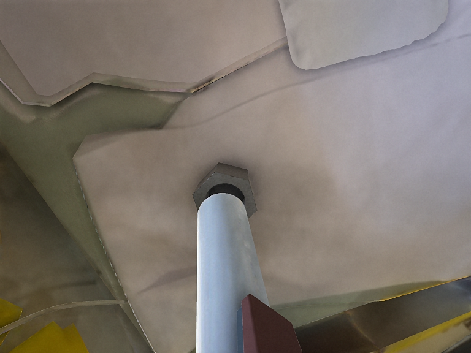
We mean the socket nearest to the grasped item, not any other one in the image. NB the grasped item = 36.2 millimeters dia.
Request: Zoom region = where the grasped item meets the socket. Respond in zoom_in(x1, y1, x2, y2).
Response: zoom_in(70, 93, 330, 353)
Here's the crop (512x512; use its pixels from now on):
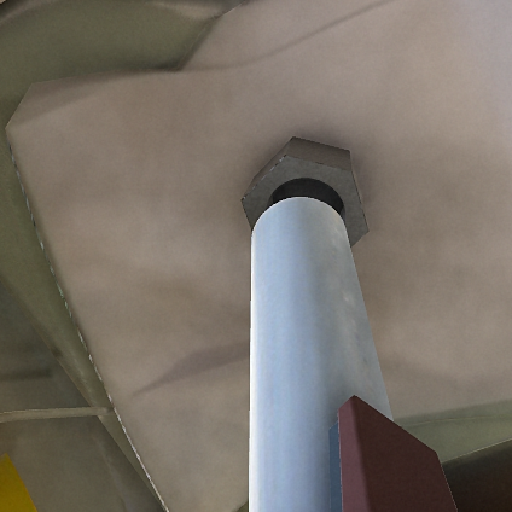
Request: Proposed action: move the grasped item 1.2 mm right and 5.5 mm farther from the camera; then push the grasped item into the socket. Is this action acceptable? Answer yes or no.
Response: No. Tilt the grasped item's tail end 8.9° left and 5.2° closer to the camera, pivoting on its leading end. Then make that move, and push it straight in.
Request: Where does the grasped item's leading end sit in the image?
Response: (299, 234)
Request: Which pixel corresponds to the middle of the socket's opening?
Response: (305, 216)
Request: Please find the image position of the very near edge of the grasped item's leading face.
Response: (306, 195)
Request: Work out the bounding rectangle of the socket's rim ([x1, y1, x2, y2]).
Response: [265, 177, 345, 252]
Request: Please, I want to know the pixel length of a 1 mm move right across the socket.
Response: 2.2
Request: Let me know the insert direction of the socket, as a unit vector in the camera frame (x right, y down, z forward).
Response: [0.02, -0.28, 0.96]
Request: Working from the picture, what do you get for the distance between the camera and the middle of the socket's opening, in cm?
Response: 20.6 cm
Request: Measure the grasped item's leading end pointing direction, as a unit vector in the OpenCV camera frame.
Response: [-0.12, -0.38, 0.92]
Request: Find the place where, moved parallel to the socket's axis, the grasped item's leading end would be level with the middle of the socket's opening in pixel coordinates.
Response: (304, 204)
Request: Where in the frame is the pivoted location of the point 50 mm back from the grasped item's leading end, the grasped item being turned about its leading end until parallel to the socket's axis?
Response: (285, 311)
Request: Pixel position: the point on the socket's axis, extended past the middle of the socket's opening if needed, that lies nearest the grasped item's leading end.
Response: (299, 248)
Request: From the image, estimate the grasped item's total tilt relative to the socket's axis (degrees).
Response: 10.3°
